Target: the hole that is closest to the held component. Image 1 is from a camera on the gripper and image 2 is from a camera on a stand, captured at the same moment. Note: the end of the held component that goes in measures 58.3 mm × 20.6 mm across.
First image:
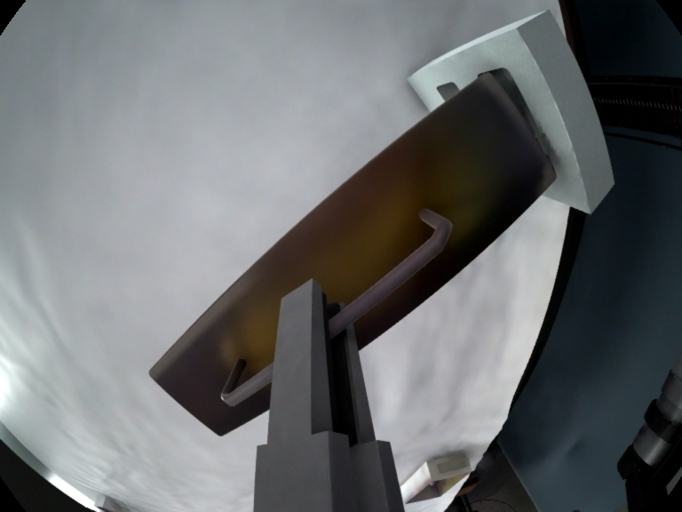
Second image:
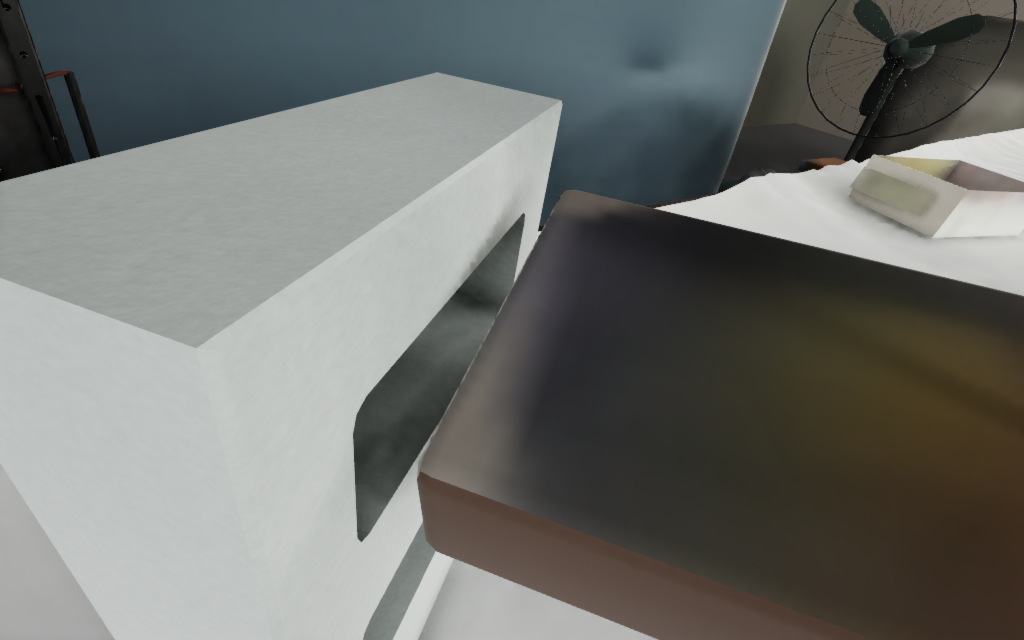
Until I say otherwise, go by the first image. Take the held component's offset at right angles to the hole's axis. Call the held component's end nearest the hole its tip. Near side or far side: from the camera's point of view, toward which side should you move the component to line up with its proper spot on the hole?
Far side
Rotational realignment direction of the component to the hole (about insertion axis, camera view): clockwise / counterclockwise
clockwise
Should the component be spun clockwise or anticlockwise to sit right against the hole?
clockwise
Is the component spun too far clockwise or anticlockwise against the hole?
anticlockwise
